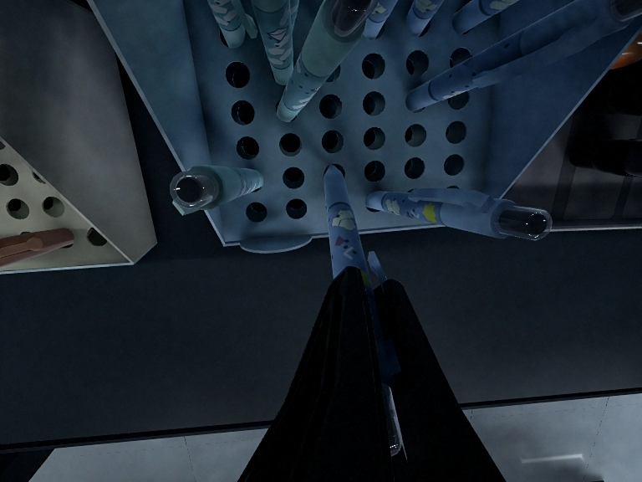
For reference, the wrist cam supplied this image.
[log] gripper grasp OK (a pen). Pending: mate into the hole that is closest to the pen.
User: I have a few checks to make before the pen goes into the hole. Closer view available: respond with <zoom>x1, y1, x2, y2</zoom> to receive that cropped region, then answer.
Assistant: <zoom>280, 110, 380, 210</zoom>
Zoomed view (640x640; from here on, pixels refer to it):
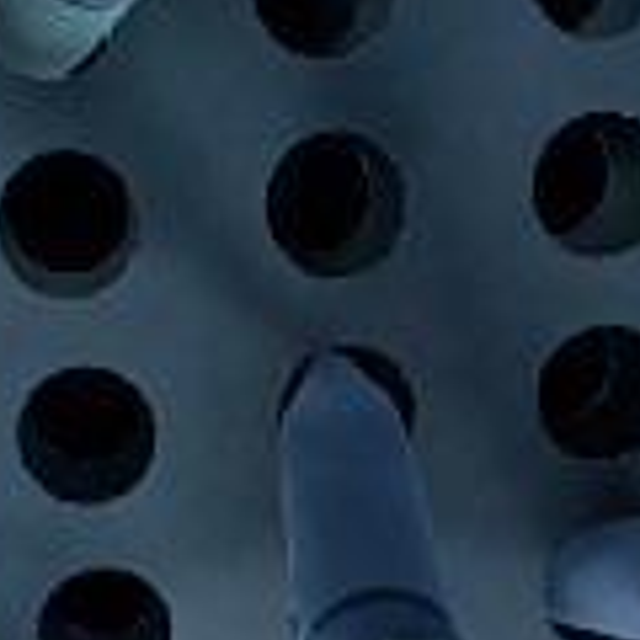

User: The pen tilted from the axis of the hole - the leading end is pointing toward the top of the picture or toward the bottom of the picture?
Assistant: up

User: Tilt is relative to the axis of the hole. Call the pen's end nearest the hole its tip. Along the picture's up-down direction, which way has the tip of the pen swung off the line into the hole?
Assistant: Upward

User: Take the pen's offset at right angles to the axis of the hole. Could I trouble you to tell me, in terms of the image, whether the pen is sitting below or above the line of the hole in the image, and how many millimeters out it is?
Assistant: Above, 4.5 mm

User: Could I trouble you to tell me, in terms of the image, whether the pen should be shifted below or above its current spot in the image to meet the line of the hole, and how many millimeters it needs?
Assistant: Below, 4.5 mm

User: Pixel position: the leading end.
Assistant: (328, 362)

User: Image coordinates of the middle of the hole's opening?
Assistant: (347, 415)

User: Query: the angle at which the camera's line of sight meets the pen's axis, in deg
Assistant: 22°

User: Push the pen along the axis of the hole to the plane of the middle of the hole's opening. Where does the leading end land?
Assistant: (327, 361)
